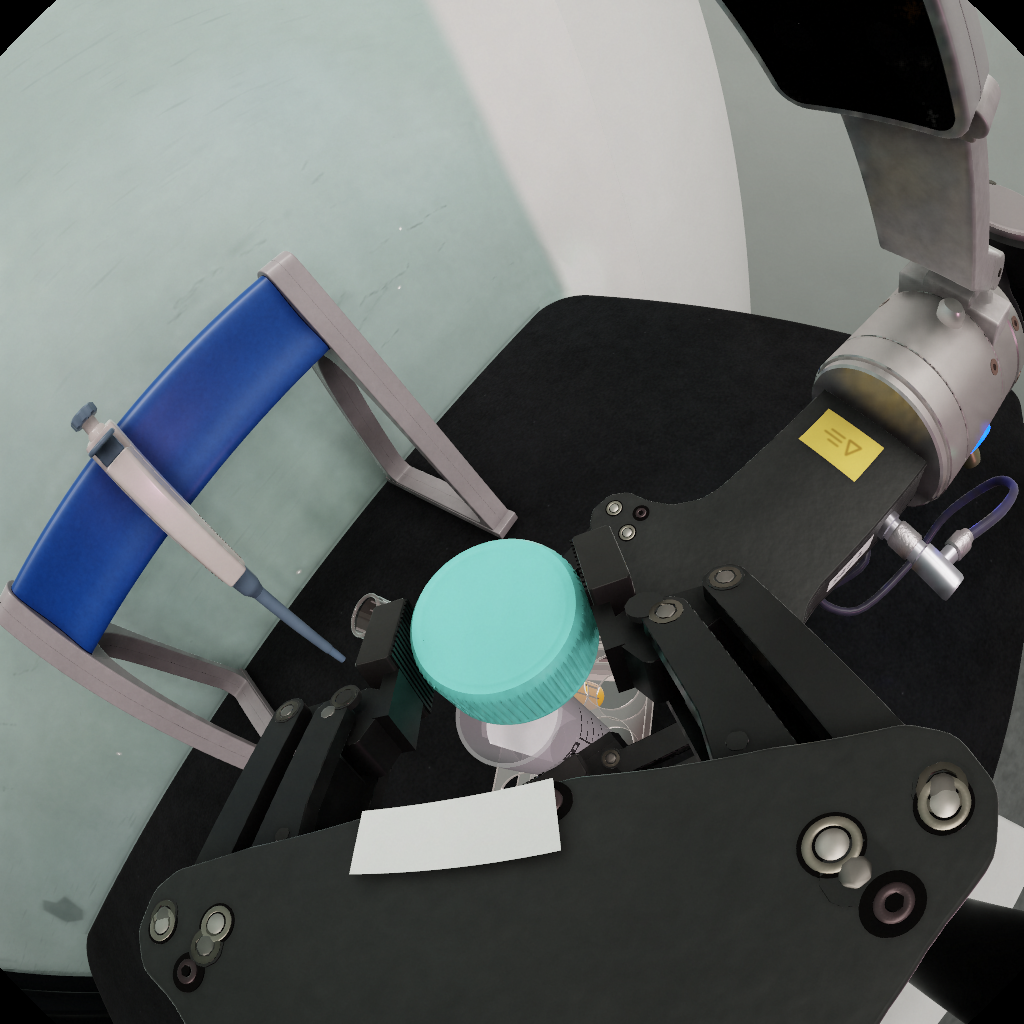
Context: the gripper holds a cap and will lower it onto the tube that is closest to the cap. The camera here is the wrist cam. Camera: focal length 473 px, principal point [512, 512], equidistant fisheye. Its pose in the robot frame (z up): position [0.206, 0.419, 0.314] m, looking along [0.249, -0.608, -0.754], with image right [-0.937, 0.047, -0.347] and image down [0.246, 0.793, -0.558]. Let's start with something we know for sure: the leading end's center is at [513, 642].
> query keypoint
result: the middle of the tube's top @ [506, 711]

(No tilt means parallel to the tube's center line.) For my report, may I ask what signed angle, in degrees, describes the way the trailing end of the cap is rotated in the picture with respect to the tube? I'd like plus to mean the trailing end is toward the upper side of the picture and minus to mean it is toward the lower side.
+3.9°
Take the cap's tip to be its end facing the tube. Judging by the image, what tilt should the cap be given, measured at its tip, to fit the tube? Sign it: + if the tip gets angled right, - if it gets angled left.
2.1°
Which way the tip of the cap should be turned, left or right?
It should be turned to the right.
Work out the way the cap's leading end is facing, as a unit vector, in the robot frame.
[0.04, 0.07, -1.00]
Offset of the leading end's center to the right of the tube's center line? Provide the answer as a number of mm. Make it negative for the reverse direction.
10.9
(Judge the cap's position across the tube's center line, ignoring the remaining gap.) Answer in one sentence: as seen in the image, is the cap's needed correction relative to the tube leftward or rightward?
Its needed correction is leftward.
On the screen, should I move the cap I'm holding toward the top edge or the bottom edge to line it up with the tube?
bottom
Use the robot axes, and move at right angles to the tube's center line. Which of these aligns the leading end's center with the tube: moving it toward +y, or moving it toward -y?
+y
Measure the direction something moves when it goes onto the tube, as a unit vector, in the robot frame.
[0.00, 0.00, -1.00]
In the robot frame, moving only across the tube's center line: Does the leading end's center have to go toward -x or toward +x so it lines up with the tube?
+x
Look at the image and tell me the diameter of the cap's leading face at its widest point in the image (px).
171 px
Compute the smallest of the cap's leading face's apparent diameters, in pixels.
147 px
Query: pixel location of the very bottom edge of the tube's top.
[506, 768]
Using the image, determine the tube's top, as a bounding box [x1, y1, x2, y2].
[455, 658, 561, 768]
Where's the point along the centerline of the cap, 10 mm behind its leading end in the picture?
[496, 620]
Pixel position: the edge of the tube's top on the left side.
[454, 714]
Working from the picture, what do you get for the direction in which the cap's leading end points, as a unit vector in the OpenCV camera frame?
[0.31, 0.62, 0.72]
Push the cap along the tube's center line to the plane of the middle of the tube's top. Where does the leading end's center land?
[548, 675]
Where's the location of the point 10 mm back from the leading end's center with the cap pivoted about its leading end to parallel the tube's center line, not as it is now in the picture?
[494, 624]
